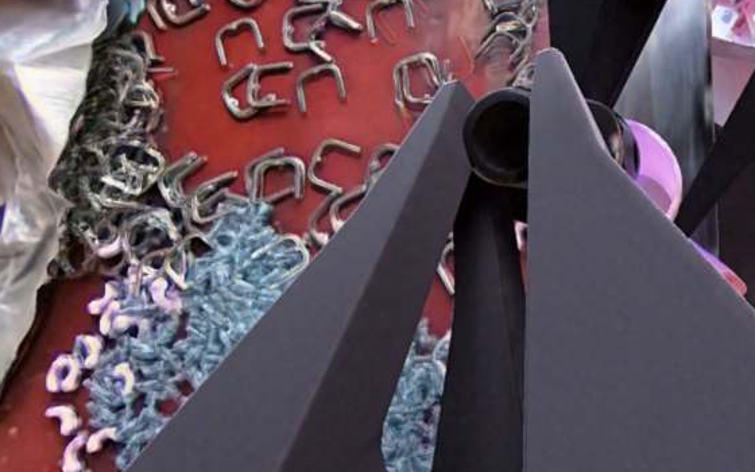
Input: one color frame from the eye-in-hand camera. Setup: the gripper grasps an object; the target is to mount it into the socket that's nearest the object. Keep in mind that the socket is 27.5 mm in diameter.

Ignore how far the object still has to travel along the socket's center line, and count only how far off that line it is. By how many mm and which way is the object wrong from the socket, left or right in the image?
7.0 mm left
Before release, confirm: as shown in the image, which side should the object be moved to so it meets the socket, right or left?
Right
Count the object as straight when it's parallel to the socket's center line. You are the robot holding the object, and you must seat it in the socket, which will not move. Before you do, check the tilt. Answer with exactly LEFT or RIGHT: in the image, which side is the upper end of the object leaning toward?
LEFT
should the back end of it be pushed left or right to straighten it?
right
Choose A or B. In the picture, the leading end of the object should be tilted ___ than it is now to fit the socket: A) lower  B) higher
A
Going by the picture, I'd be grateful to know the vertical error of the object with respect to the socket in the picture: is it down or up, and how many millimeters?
Up, 4.3 mm
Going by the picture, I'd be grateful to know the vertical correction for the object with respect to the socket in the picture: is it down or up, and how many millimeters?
Down, 4.3 mm
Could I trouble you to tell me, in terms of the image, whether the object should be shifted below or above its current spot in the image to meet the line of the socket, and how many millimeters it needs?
Below, 4.3 mm
